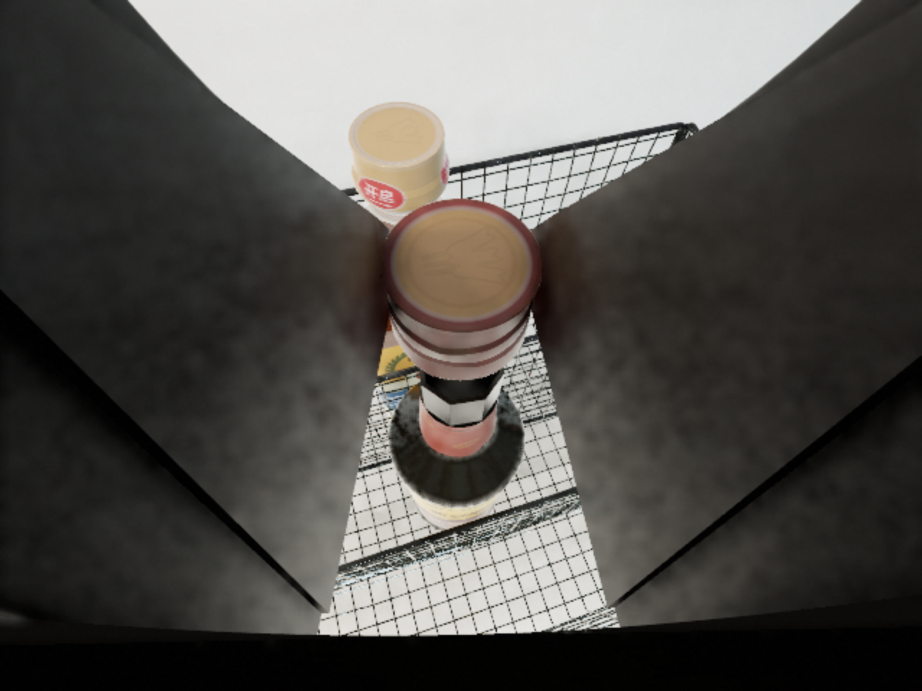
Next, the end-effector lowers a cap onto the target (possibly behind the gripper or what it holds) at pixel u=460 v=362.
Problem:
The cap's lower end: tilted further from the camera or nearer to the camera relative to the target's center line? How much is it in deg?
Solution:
Further, 1°
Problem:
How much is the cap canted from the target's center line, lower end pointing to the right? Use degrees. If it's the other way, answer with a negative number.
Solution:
0
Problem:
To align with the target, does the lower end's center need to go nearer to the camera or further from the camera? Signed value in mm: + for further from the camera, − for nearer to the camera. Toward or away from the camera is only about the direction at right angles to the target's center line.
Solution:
2.5
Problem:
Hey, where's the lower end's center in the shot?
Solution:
(459, 321)
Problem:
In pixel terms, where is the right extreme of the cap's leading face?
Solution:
(526, 323)
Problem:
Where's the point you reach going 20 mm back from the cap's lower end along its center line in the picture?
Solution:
(460, 272)
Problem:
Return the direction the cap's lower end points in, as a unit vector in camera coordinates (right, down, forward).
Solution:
[-0.01, 0.44, 0.90]
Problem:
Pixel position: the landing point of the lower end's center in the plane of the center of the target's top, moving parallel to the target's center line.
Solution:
(458, 370)
